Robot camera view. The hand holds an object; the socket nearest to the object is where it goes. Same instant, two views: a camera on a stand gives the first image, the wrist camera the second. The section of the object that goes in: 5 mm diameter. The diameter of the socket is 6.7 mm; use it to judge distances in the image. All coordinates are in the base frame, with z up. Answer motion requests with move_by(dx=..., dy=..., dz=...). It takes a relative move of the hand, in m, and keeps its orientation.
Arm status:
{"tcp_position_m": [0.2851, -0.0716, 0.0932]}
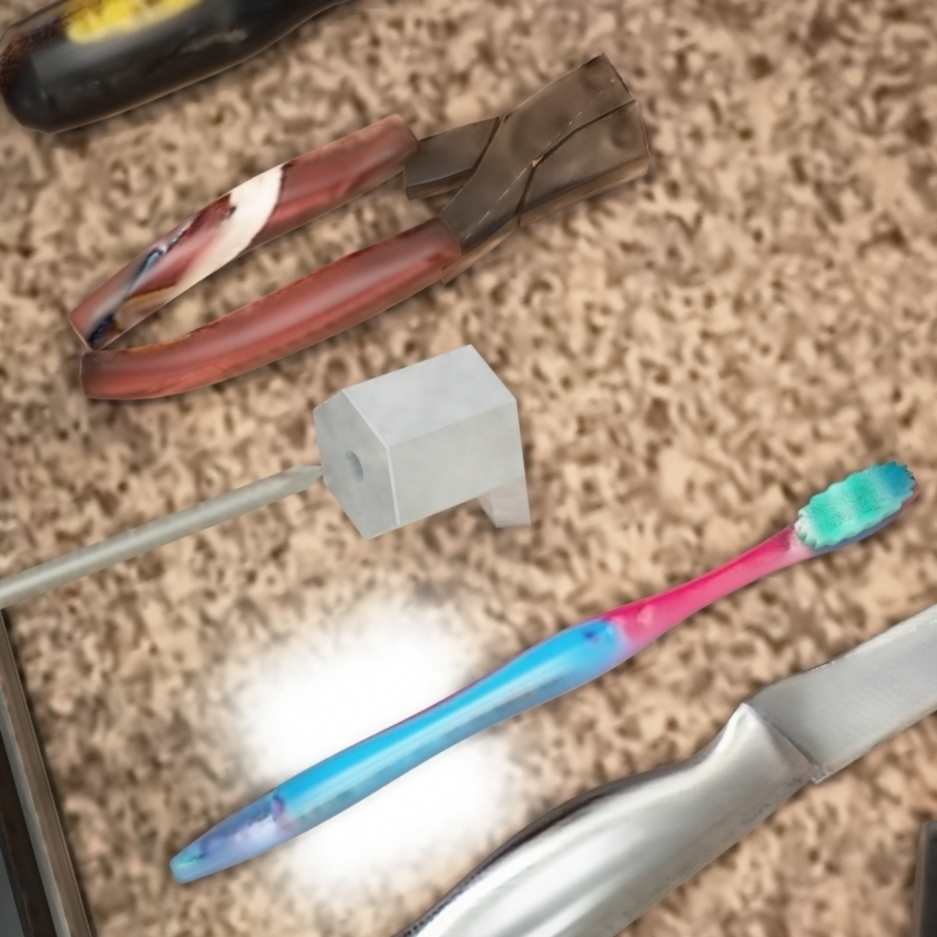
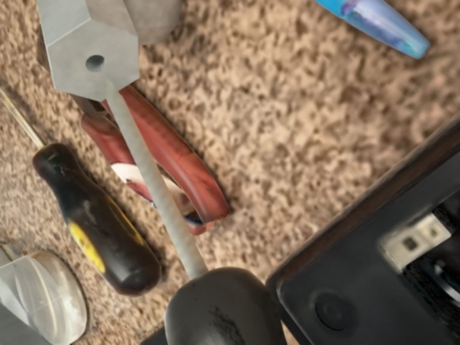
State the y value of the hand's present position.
-0.0716 m
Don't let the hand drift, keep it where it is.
move_by(dx=0.0000, dy=0.0000, dz=0.0000)
